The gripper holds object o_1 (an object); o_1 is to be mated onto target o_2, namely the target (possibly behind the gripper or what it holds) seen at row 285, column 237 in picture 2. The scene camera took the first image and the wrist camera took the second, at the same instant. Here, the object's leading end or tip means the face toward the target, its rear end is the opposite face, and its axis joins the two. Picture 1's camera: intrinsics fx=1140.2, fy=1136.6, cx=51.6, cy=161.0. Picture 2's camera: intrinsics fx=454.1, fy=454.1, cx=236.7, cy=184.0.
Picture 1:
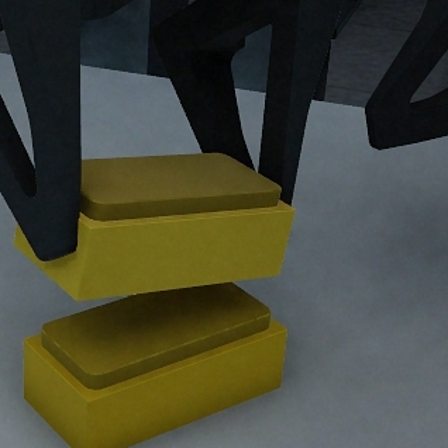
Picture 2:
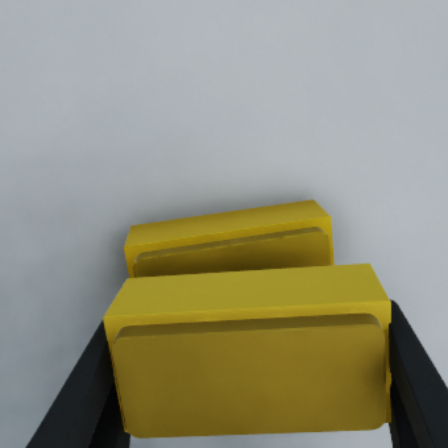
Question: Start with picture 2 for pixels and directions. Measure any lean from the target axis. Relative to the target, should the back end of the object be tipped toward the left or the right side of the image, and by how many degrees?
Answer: Toward the right side, 10 degrees

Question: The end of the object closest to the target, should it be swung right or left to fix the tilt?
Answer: It should be swung left.

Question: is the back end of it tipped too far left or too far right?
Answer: left

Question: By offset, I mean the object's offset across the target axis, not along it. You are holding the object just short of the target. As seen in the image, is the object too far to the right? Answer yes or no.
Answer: Yes

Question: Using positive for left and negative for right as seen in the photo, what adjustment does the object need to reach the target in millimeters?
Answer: +1.2 mm

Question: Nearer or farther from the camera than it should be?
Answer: farther

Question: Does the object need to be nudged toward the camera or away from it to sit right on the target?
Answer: Toward it
